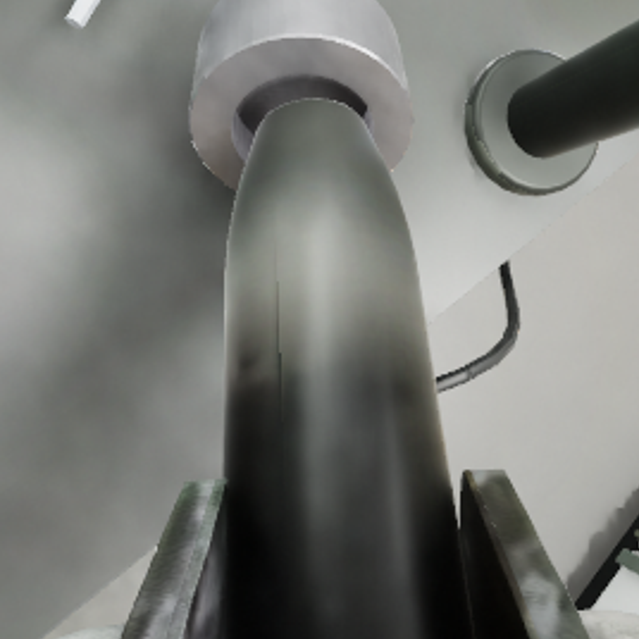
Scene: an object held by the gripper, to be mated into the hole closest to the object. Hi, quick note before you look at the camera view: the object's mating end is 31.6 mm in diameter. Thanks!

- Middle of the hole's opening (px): (303, 134)
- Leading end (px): (311, 130)
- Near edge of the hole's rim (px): (300, 74)
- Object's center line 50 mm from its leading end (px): (326, 339)
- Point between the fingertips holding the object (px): (342, 522)
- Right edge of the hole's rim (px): (374, 132)
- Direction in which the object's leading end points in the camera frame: [-0.09, -0.89, 0.44]
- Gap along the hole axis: 2.7 mm
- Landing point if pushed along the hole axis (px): (311, 123)

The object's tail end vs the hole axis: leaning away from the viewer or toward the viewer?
Away

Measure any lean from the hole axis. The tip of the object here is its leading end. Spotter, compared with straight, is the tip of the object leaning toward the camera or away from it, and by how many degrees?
Toward the camera, 11°

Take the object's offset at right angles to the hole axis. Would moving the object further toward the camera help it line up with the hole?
No

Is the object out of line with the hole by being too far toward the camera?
Yes

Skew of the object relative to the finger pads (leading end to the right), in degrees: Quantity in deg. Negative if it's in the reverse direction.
-3

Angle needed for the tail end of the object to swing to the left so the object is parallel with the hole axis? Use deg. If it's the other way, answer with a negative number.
1

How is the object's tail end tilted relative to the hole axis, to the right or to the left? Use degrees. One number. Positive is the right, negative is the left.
1
